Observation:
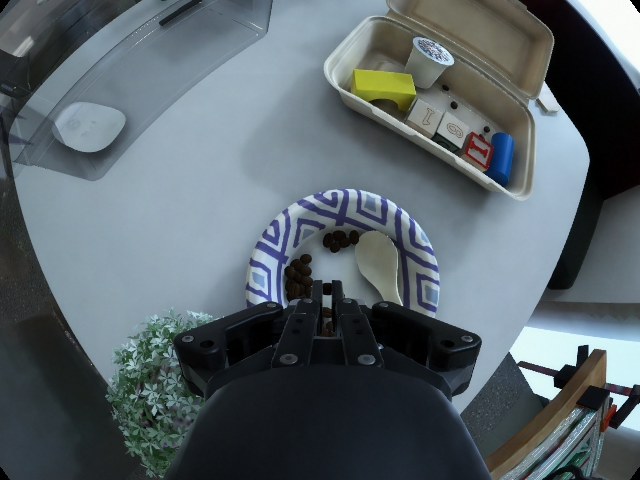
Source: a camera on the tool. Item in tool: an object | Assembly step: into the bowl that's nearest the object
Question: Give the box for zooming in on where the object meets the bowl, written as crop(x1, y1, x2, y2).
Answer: crop(110, 90, 490, 470)
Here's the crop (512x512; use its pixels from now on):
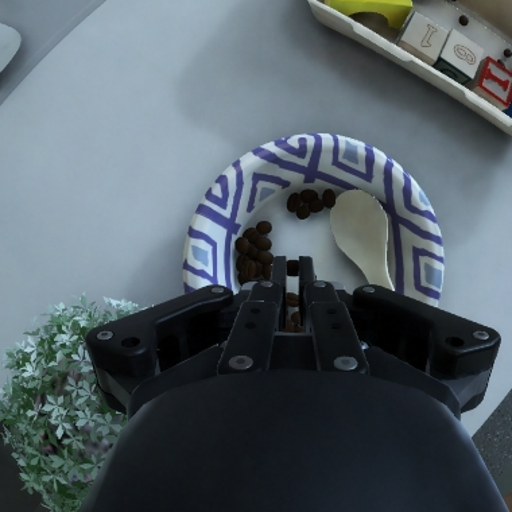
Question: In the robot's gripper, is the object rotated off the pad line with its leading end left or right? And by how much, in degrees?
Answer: Hard to tell from this view: somewhere between 27° left and 6° right. A closer look or another angle would help.
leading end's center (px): (292, 267)
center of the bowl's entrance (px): (324, 267)
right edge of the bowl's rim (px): (433, 263)
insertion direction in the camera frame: [-0.10, 0.15, 0.98]
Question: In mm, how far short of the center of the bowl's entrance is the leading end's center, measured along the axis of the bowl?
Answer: Unclear when looking along the axis: about 0 to 11 mm. A side view would settle it.
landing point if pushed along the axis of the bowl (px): (291, 266)
